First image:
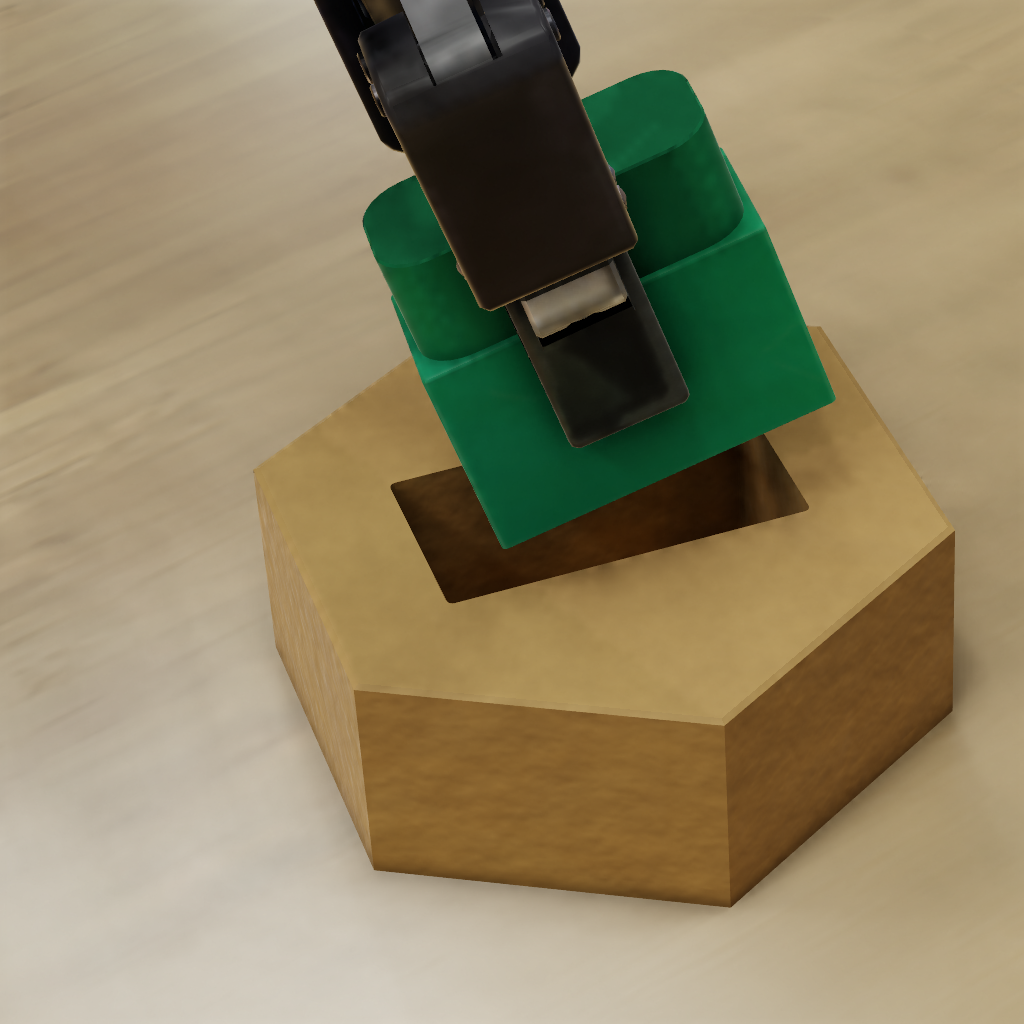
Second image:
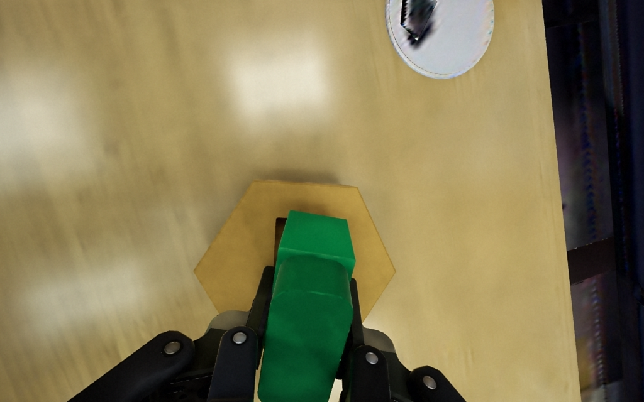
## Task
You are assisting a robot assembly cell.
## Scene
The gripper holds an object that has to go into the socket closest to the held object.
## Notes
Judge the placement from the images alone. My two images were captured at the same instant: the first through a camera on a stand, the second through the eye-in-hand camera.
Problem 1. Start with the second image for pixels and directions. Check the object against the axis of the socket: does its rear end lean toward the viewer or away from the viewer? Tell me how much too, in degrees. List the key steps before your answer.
Leading end at (308, 264)
50 mm back along its center line: (303, 339)
If it were straight, that would be at (325, 308)
The difference has a component of 24.2 px away from the viewer
At about 2.4 px/mm, that's 24.2 / 2.4 = 10.1 mm
Its rear end leans asin(10.1 / 50) = 12° that way, so its leading end points toward the viewer
=> 12° away
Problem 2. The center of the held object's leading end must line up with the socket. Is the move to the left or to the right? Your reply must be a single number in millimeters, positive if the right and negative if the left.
-5.2
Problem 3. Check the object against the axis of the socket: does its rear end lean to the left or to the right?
Left
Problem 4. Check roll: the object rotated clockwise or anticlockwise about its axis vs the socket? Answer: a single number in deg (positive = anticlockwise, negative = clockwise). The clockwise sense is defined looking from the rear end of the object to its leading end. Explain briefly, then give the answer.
Across its leading end, its midline runs from (281, 260) to (335, 268)
Matched to the socket, that would run from (281, 262) to (336, 266)
So it's rolled about 5° clockwise
=> -5
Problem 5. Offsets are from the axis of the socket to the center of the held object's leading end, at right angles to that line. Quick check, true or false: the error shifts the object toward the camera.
True
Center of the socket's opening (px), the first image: (598, 496)
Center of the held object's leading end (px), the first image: (649, 430)
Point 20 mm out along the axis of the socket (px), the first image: (592, 408)
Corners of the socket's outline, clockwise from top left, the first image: (388, 484), (739, 394), (811, 509), (448, 604)
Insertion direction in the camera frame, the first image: [0.06, 0.77, 0.64]
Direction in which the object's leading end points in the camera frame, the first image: [0.36, 0.75, 0.56]
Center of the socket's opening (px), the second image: (301, 271)
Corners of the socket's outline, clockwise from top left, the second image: (276, 217), (333, 219), (325, 322), (270, 323)
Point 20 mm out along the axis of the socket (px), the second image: (305, 285)
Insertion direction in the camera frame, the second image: [-0.18, -0.10, 0.98]
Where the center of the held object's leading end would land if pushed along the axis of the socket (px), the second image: (306, 256)
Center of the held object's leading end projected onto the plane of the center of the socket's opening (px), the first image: (652, 490)
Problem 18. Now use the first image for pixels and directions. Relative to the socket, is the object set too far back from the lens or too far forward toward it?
Too far back from the lens, 0.9 mm.
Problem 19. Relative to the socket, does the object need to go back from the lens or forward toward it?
Forward toward the lens, 0.9 mm.
